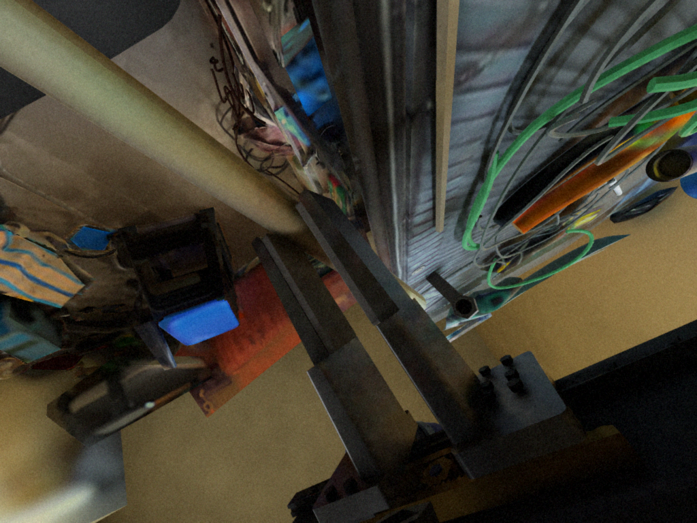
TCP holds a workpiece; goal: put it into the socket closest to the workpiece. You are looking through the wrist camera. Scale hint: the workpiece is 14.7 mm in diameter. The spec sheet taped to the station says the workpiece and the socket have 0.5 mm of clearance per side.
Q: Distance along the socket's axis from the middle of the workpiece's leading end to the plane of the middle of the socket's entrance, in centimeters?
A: Hard to tell when looking along the axis: probably 12.3 to 15.4 cm. A side view would help.
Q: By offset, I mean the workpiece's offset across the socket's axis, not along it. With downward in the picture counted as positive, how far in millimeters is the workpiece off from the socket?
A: +4 mm
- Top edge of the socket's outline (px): (463, 298)
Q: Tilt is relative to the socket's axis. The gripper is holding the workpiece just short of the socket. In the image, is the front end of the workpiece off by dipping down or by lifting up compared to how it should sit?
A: down
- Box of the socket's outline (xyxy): [455, 298, 472, 314]
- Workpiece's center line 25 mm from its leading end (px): (395, 291)
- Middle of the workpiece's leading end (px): (415, 305)
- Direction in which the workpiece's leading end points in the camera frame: [0.63, 0.43, 0.65]
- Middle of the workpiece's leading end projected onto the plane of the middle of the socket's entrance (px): (449, 310)
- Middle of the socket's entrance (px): (463, 306)
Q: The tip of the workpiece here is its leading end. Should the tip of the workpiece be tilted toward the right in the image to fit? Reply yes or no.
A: no
